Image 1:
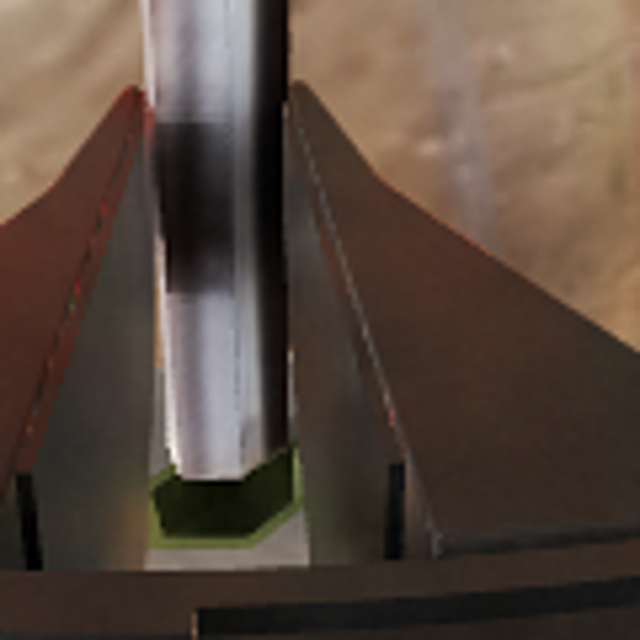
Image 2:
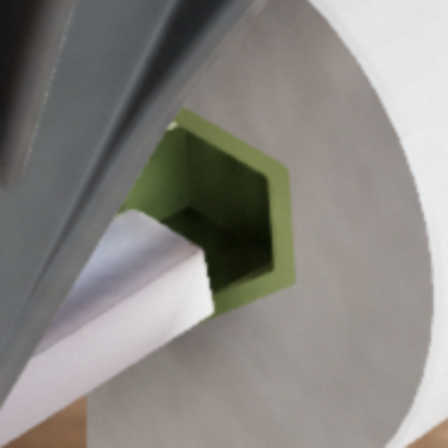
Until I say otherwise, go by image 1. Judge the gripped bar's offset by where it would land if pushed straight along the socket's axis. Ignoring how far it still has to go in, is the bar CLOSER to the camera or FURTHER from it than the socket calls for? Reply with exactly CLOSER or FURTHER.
FURTHER
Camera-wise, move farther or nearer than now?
Nearer
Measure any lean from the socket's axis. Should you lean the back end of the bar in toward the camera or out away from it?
toward
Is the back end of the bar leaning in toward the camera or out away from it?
away
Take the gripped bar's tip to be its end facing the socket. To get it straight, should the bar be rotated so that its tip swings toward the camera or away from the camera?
Away from the camera
